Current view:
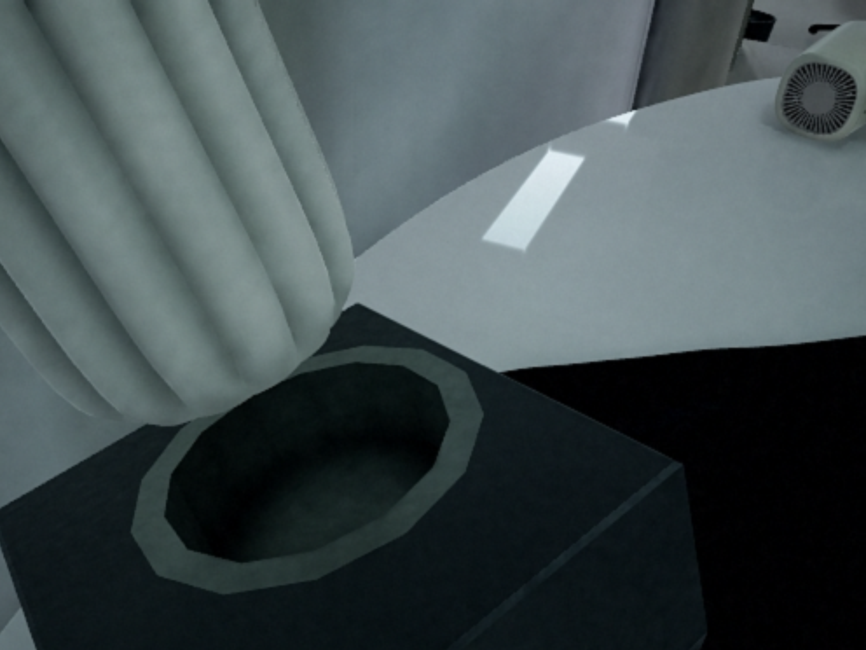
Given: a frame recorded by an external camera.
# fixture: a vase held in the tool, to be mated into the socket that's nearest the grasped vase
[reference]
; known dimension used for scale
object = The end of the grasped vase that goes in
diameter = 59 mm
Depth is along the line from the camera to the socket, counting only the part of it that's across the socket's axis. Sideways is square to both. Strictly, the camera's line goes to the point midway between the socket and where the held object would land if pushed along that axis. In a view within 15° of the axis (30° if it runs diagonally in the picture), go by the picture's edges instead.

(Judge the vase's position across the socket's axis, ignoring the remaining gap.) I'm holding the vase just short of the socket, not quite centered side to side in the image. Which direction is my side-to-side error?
Leftward.
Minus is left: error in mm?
-5.0 mm
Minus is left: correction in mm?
5.0 mm
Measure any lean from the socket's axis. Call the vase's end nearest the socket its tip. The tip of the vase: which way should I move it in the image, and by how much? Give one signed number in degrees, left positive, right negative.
4°
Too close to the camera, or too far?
Too close.
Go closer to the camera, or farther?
Farther.
